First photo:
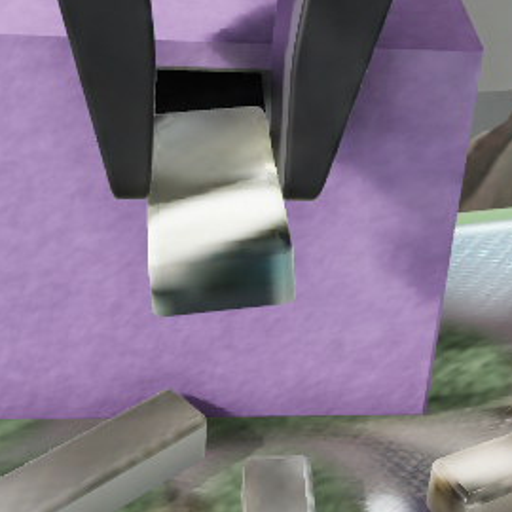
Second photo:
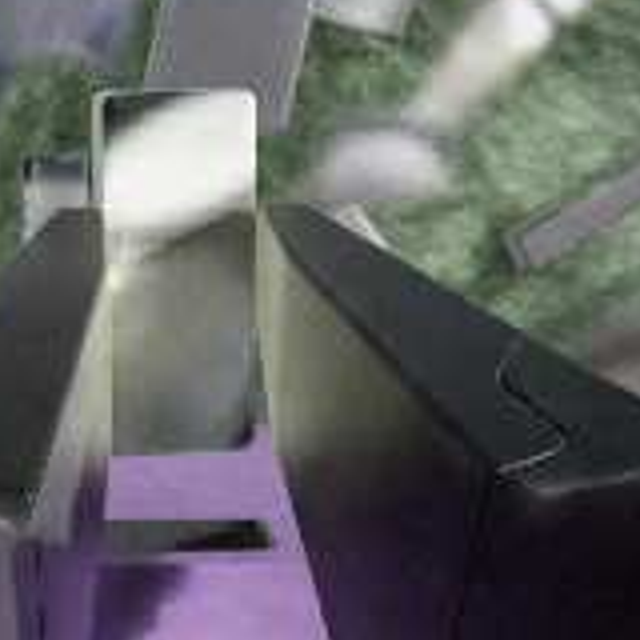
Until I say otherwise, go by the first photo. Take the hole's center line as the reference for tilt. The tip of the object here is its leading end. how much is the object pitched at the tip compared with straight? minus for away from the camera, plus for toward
-4.5°
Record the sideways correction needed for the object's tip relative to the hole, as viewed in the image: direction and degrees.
Right, 2.0°
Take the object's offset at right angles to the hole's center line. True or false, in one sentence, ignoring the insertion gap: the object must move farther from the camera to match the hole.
True, it must move farther from the camera.
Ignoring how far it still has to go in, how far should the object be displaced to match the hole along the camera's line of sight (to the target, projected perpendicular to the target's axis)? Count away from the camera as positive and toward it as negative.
+1.5 mm
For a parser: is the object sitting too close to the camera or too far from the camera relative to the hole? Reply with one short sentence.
It is too close to the camera.
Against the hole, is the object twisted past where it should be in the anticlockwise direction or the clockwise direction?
anticlockwise
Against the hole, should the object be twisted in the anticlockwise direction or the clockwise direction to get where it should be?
clockwise
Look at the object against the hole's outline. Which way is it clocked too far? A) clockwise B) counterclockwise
B
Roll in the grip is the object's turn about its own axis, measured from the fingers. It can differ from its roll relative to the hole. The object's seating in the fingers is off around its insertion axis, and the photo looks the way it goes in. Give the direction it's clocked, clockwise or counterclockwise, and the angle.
counterclockwise, 7.0°
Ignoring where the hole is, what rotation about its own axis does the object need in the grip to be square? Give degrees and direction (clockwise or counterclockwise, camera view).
7.0° clockwise
